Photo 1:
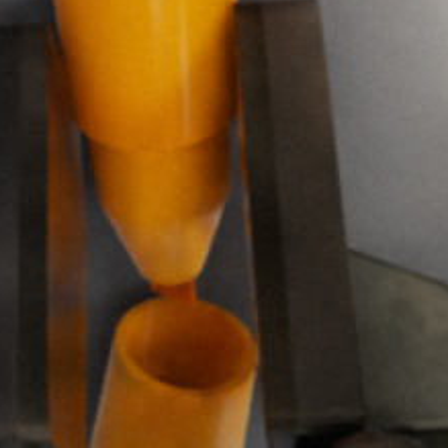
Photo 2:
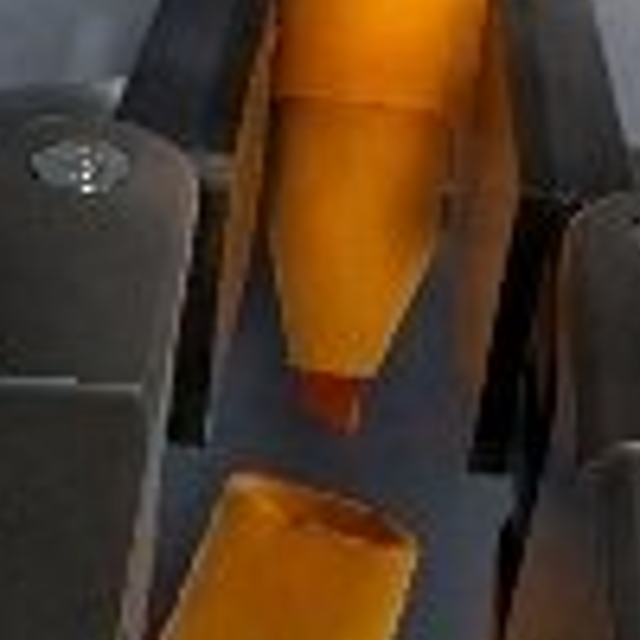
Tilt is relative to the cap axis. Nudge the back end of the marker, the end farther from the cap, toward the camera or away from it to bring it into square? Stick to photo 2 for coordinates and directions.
Away from it
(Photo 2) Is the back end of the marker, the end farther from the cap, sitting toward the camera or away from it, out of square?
Toward the camera
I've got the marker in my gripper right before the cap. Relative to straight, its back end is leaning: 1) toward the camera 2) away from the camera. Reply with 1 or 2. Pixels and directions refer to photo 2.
1
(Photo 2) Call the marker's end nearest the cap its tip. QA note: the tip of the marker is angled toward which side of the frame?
Right
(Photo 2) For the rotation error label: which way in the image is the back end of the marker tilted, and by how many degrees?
Left, 12°
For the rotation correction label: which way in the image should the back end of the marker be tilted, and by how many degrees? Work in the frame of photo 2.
Right, 12°
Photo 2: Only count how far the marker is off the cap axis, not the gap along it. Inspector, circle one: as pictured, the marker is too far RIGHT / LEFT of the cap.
Left
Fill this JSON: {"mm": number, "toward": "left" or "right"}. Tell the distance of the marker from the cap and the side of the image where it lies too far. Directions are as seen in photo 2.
{"mm": 1.6, "toward": "left"}
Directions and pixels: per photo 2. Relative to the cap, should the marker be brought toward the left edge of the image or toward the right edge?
It should be brought toward the right edge.
